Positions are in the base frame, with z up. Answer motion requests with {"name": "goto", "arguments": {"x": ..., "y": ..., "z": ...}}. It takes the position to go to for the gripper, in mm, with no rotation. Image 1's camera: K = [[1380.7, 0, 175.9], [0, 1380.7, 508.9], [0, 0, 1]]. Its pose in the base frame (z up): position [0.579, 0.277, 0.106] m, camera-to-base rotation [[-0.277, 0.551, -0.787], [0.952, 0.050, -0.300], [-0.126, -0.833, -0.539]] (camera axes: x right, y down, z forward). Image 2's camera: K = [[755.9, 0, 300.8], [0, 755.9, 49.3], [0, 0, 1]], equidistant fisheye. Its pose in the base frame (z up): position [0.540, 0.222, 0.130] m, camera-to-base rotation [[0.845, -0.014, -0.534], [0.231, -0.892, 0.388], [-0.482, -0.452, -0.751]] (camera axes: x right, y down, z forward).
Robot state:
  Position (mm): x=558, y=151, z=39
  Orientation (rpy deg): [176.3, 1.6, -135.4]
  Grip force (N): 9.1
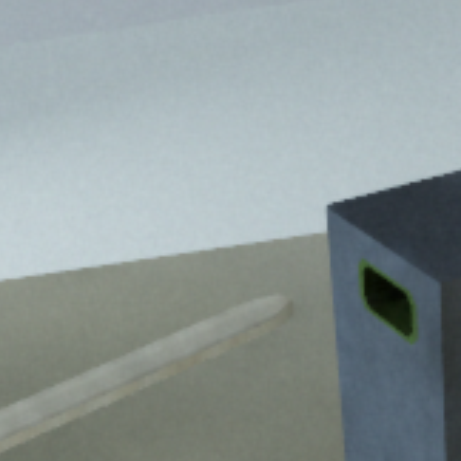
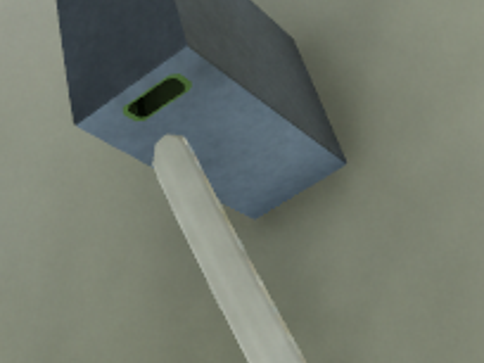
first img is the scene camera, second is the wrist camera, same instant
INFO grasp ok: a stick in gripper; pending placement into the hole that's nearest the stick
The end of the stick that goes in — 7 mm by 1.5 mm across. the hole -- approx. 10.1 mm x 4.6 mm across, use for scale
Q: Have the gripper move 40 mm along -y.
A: {"name": "goto", "arguments": {"x": 558, "y": 111, "z": 39}}
